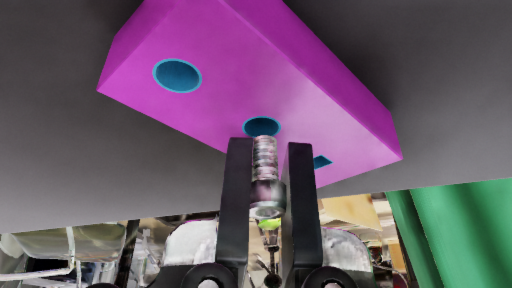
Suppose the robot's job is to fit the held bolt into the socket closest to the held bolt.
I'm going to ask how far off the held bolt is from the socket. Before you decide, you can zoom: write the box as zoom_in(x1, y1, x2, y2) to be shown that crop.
zoom_in(180, 50, 350, 220)
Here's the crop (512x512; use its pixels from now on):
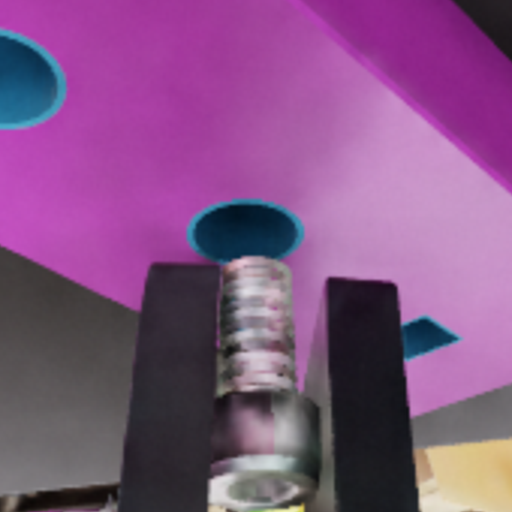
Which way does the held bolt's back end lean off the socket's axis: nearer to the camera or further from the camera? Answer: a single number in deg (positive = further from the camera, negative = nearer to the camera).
-0.3
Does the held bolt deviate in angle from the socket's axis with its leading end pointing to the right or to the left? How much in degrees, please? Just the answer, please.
0.7 degrees left
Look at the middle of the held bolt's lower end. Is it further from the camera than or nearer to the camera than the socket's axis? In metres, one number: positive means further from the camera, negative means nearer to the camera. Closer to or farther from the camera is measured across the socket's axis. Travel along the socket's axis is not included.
-0.0023
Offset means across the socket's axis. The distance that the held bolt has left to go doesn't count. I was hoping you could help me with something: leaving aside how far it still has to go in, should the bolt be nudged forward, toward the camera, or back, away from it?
back
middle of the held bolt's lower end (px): [254, 277]
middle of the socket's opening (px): [245, 234]
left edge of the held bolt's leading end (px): [216, 278]
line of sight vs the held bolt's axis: 57.6 degrees
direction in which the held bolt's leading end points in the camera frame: [-0.01, -0.85, 0.53]
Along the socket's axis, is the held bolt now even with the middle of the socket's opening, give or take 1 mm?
no
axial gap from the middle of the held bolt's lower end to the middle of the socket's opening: 0.0071 m
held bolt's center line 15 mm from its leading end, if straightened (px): [256, 407]
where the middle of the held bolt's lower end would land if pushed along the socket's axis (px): [253, 222]
